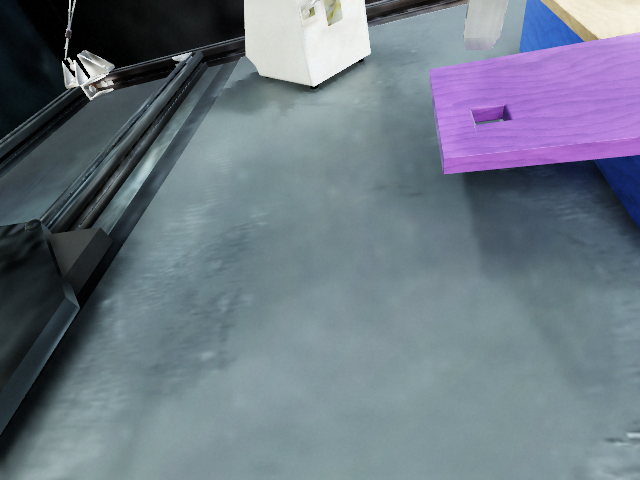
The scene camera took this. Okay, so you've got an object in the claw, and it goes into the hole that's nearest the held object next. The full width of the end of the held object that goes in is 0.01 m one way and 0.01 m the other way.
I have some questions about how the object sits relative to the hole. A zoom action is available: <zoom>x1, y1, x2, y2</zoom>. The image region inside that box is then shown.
<zoom>360, 0, 560, 200</zoom>
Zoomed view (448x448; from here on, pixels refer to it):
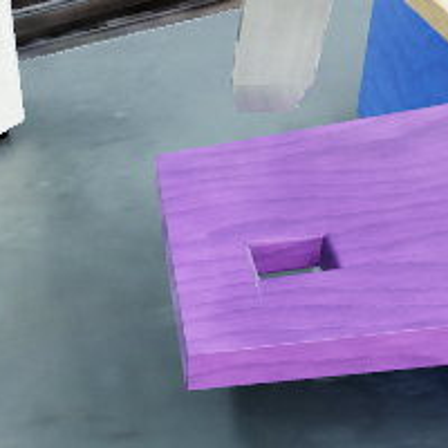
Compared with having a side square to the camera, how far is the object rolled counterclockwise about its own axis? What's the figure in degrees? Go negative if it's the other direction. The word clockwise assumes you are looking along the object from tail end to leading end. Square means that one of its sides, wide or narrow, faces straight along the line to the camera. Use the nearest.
4
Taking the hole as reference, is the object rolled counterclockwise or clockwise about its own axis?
Clockwise
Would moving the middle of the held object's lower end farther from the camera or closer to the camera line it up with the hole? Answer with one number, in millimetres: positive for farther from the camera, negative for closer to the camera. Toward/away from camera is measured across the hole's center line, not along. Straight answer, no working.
3
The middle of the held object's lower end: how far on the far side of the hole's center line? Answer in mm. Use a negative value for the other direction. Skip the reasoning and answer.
-3
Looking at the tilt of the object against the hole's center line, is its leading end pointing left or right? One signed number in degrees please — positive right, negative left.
-7
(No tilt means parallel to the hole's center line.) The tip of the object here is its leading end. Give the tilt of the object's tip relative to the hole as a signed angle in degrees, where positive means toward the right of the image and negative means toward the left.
-7°
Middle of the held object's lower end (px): (265, 104)
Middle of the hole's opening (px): (292, 254)
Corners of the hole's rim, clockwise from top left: (247, 242), (325, 231), (341, 266), (258, 277)
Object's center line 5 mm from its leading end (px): (273, 63)
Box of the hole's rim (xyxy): [247, 231, 341, 277]
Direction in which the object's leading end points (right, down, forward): [0.10, 0.70, 0.71]
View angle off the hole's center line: 62 deg
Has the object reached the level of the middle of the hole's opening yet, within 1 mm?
No
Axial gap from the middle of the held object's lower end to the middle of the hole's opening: 24 mm
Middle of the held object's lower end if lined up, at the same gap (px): (310, 91)
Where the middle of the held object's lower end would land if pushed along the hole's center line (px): (253, 264)
